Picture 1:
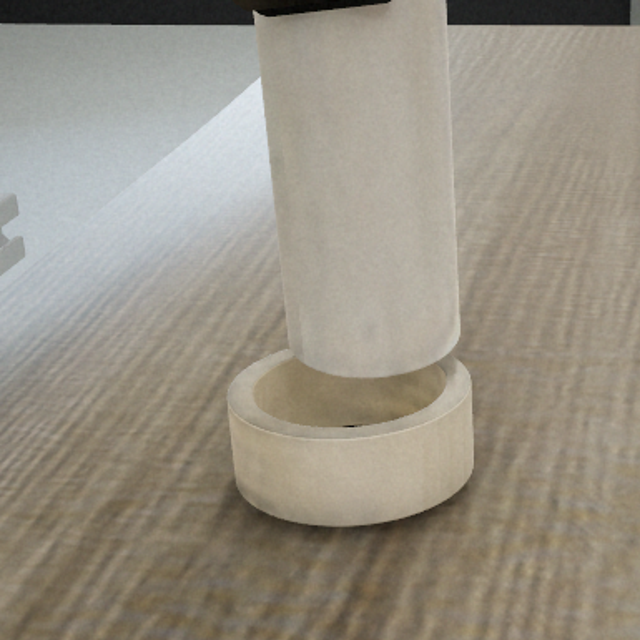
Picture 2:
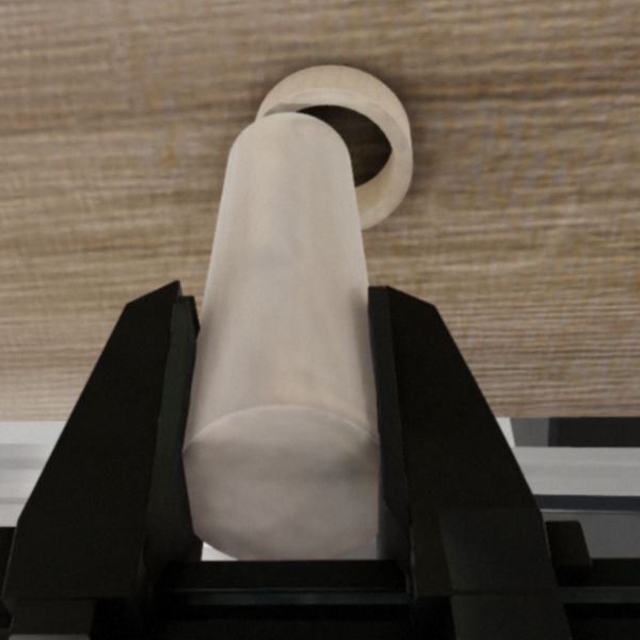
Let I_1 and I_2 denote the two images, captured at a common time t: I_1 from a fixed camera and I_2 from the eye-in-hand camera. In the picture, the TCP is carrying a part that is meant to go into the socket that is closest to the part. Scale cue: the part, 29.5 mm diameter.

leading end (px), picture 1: [375, 336]
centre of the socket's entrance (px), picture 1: [350, 384]
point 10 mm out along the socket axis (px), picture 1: [346, 329]
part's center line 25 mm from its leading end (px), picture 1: [365, 203]
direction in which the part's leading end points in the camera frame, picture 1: [0.01, 0.88, 0.47]
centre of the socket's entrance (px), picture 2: [328, 165]
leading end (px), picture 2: [289, 167]
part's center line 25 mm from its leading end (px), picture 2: [288, 222]
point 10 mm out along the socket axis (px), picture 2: [325, 186]
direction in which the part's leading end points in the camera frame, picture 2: [0.03, -0.42, 0.91]
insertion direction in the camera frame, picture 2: [0.12, -0.44, 0.89]
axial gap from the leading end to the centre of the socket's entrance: 5.1 mm
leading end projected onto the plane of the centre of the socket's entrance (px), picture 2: [291, 158]
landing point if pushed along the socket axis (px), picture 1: [376, 363]
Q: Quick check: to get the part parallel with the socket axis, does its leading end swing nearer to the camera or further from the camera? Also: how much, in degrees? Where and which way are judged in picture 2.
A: 2° nearer
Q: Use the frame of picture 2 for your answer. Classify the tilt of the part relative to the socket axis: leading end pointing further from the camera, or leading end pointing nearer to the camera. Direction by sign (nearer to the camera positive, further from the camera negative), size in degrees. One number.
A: -2
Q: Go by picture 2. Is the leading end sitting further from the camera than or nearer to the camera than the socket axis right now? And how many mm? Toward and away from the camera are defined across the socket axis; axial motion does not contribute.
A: 0.4 mm nearer
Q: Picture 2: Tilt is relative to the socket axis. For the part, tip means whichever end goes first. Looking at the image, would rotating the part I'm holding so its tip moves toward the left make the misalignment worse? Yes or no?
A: Yes
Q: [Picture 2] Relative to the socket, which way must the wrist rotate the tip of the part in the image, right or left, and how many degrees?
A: Right, 5 degrees
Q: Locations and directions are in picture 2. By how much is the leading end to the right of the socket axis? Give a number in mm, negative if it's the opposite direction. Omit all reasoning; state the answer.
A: -9.2
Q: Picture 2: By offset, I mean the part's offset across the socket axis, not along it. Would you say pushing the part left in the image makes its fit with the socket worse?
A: Yes
